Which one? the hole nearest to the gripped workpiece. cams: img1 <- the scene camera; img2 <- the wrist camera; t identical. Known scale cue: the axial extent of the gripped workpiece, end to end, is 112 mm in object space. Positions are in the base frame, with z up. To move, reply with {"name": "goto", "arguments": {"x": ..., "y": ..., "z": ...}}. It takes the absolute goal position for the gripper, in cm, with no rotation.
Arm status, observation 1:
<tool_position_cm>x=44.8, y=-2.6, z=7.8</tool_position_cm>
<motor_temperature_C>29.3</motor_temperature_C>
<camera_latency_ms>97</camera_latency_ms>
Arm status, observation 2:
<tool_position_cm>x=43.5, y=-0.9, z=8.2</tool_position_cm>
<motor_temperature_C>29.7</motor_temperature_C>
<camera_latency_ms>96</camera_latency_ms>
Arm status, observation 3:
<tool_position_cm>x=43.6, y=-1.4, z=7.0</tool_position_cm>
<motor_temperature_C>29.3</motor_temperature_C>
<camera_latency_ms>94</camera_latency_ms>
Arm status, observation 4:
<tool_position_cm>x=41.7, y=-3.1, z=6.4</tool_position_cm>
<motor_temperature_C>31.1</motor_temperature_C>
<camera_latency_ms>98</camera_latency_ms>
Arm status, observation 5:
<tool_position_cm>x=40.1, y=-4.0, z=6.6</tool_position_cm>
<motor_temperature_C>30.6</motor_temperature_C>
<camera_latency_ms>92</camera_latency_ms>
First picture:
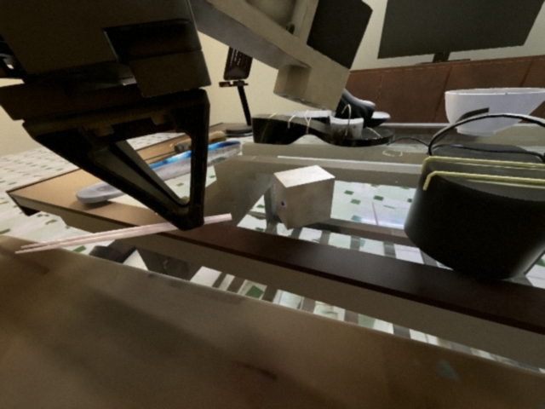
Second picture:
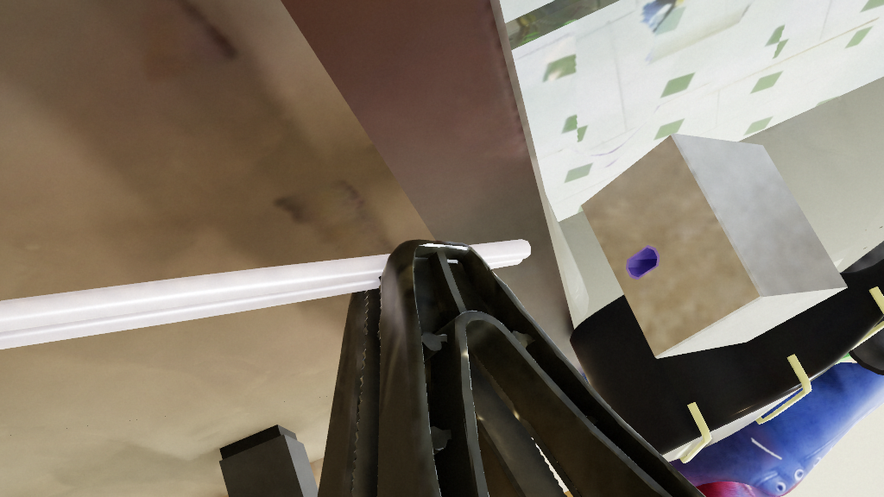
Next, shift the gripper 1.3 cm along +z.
{"name": "goto", "arguments": {"x": 40.1, "y": -4.0, "z": 7.9}}
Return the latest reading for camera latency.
92 ms
